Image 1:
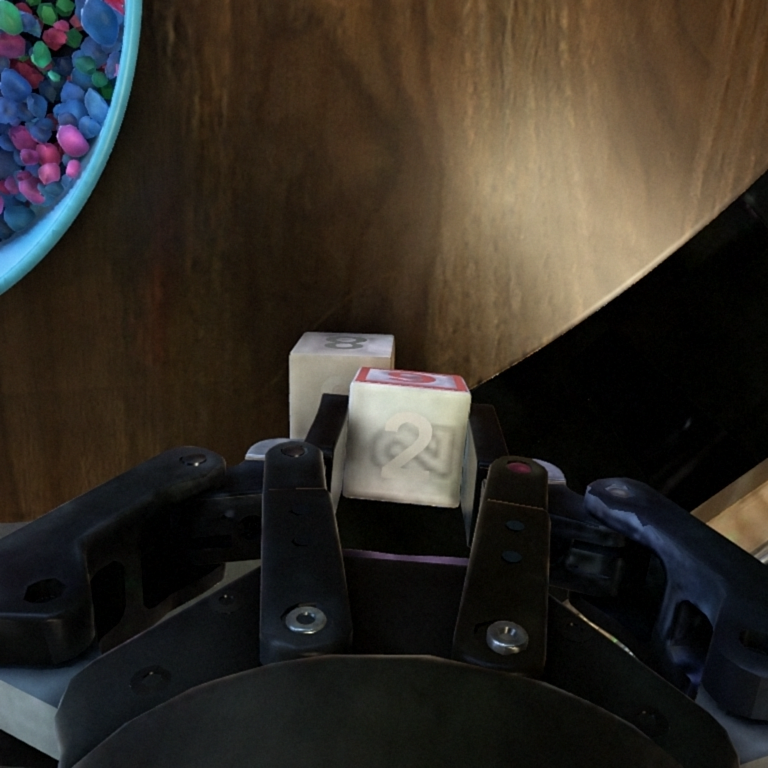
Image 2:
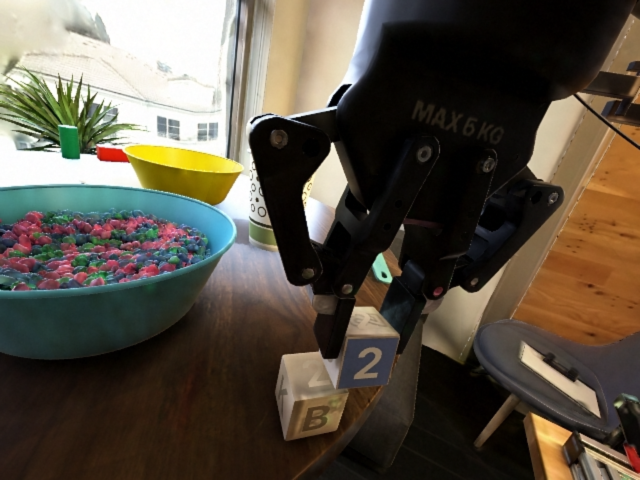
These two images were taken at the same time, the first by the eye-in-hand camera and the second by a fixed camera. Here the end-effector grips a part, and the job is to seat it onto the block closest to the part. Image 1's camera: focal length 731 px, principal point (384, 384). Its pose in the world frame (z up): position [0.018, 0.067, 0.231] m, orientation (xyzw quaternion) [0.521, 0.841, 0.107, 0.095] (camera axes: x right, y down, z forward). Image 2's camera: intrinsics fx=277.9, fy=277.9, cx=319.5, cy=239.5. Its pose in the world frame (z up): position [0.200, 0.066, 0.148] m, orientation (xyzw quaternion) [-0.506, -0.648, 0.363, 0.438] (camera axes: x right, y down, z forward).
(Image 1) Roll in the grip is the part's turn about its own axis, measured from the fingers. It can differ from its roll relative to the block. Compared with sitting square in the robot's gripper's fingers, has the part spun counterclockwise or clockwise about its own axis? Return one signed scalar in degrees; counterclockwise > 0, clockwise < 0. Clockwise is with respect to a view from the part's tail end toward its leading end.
-1

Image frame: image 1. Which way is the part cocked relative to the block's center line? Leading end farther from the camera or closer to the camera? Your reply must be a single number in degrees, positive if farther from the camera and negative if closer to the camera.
8

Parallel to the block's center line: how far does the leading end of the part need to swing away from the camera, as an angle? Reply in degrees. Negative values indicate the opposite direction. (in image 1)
-8

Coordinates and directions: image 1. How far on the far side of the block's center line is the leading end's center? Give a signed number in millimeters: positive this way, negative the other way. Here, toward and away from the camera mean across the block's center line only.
0.1

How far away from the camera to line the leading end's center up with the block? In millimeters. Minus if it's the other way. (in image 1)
-0.1

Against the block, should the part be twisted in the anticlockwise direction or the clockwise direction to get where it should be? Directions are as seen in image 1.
anticlockwise

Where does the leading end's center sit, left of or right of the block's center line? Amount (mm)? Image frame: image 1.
right, 19.8 mm
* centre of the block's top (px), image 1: (339, 404)
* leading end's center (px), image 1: (406, 422)
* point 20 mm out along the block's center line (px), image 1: (331, 427)
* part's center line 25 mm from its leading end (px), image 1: (405, 441)
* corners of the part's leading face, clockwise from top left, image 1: (359, 365), (463, 375), (452, 477), (350, 467)
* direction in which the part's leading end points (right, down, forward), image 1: [0.04, -0.15, 0.99]
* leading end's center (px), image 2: (351, 367)
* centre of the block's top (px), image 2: (314, 372)
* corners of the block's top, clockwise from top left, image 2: (281, 353), (330, 349), (350, 392), (294, 401)
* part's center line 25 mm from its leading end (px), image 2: (360, 327)
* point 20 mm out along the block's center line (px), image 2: (321, 343)
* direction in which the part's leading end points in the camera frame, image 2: [-0.16, 0.96, 0.23]
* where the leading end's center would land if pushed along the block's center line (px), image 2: (349, 373)
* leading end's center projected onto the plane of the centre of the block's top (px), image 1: (406, 417)

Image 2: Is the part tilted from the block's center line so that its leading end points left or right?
right

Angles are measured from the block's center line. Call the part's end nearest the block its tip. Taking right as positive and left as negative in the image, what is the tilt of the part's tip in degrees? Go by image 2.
4°
